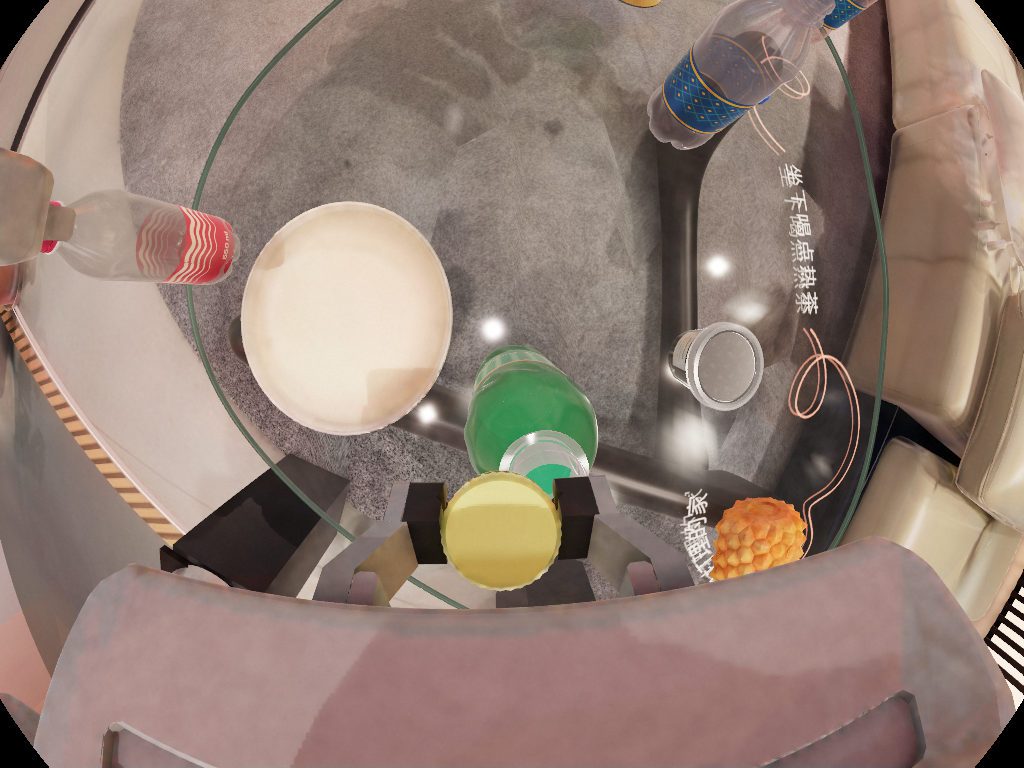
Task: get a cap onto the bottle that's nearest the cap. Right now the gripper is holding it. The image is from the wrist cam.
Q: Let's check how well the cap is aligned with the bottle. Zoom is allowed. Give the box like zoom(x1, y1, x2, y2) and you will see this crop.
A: zoom(330, 350, 600, 620)
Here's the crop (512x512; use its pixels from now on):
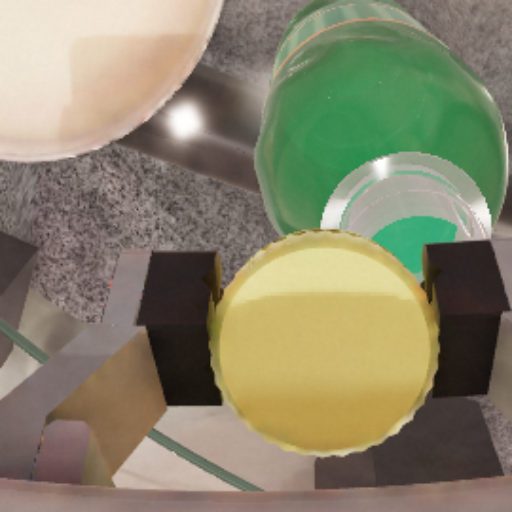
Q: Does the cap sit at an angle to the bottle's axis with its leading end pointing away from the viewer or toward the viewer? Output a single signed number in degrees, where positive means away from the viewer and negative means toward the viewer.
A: 20
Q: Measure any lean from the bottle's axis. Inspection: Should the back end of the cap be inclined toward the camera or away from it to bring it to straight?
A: The back end should be inclined 20° away from the camera.
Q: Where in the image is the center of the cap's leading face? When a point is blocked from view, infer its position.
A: (324, 328)
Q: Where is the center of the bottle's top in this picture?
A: (418, 274)
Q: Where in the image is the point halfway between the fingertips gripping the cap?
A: (322, 272)
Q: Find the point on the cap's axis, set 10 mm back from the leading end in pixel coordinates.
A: (324, 339)
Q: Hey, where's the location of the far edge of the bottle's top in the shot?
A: (428, 338)
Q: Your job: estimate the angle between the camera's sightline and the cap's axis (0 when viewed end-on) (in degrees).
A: 9
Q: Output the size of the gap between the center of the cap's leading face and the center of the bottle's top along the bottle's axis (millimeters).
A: 15
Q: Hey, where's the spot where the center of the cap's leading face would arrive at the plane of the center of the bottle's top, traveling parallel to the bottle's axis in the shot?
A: (322, 287)
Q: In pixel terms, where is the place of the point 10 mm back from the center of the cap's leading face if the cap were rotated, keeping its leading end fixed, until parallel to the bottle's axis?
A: (325, 362)
